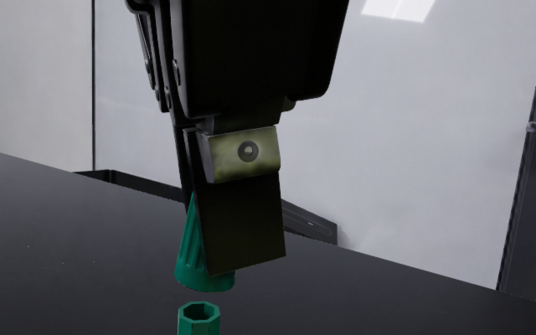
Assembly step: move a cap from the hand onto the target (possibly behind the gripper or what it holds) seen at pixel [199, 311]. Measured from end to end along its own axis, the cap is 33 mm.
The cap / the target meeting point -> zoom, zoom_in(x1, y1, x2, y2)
zoom_in(150, 205, 280, 335)
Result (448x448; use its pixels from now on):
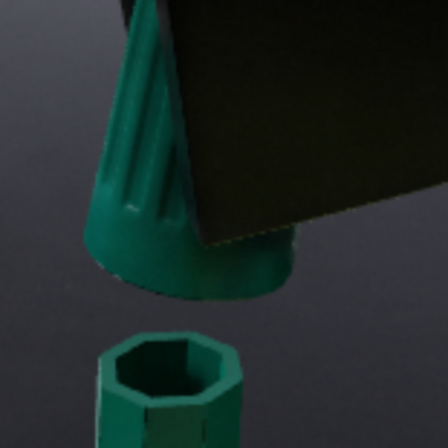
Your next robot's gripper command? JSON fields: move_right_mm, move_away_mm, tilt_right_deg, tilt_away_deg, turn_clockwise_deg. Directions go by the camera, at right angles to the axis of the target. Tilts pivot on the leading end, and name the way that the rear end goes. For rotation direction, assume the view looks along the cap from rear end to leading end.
{"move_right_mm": -1.2, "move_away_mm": 6.5, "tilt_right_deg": -8, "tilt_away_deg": 0, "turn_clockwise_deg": 0}
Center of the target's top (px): (170, 367)
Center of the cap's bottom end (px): (190, 251)
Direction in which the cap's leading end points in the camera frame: [-0.20, 0.96, 0.18]
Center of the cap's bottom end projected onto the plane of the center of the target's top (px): (182, 408)
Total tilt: 8°
